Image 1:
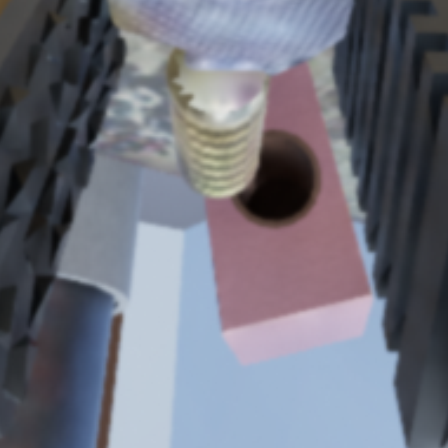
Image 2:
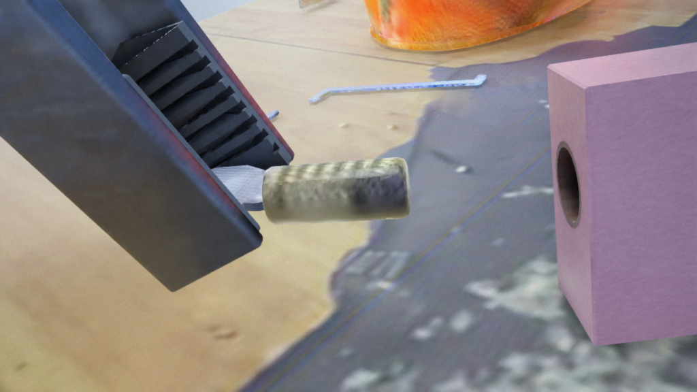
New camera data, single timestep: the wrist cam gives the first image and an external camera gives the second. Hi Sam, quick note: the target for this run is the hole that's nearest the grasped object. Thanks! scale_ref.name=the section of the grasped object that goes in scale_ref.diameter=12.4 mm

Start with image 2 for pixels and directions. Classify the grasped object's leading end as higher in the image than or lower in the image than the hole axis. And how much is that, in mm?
Higher, 4.0 mm
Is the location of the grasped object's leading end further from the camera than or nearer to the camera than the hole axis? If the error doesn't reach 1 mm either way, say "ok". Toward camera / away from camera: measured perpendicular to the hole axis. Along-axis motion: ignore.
Nearer
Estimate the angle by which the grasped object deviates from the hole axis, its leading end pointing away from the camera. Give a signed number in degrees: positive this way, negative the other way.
-5
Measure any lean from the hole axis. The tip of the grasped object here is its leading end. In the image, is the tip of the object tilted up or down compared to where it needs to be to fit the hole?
down
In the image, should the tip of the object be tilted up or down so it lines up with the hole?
up
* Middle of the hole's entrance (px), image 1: (274, 176)
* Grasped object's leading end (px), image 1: (217, 157)
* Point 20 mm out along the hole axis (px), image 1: (267, 135)
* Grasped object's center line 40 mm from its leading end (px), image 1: (218, 14)
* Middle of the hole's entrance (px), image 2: (567, 184)
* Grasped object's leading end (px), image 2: (408, 187)
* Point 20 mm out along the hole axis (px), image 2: (473, 197)
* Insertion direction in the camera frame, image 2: [0.99, -0.14, -0.08]
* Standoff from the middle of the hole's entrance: 33.6 mm
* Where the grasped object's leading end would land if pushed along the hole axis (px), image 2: (578, 163)
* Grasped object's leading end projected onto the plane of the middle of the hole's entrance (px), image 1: (239, 225)
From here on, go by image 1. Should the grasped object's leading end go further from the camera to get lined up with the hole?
Yes
